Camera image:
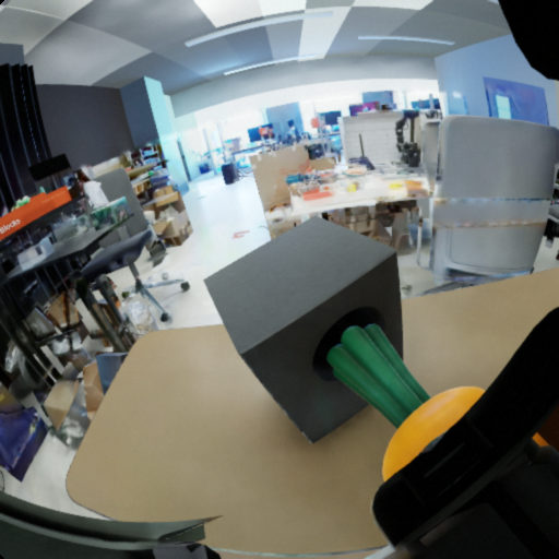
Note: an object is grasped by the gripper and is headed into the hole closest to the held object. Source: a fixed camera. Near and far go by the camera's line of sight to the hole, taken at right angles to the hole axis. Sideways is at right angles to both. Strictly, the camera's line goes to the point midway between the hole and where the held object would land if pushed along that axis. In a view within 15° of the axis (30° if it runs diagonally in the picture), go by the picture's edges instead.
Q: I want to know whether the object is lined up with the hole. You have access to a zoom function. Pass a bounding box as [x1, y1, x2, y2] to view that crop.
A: [250, 210, 480, 440]
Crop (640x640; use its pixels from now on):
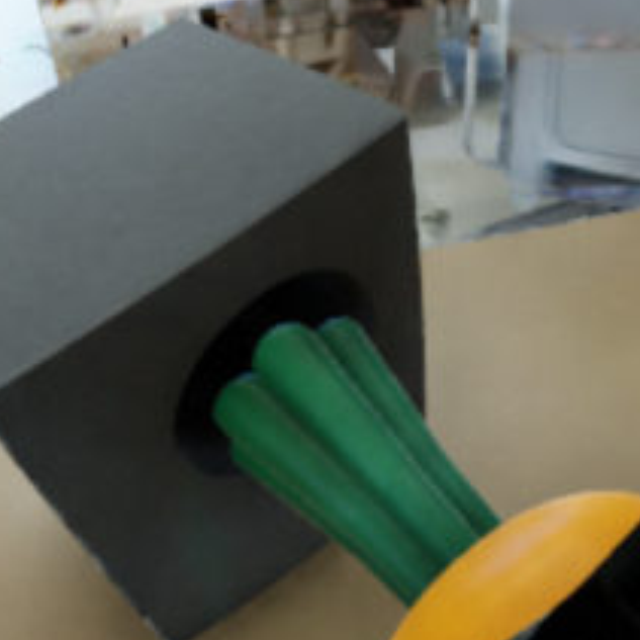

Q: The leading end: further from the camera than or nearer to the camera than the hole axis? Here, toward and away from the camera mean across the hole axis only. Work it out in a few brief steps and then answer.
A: Leading end at [288, 385], hole at [282, 380]
Gap along the axis ≈ 3.2 mm
Pushed straight in, it lands at [270, 369]
Its miss has a component of 16.1 px nearer to the camera
Scale that way ≈ 4.78 px/mm
Offset = 16.1 / 4.78 = 3.4 mm
Final answer: Nearer

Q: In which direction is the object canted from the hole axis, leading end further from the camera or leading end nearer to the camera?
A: Further

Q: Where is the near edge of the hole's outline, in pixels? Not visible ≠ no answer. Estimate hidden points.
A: [224, 326]

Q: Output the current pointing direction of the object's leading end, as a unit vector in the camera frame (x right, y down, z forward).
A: [-0.31, -0.36, 0.88]

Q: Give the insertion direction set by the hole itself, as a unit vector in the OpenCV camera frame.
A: [-0.42, -0.40, 0.81]

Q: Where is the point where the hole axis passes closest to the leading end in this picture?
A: [299, 396]

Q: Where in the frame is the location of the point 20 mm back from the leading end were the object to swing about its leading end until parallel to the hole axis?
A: [410, 499]
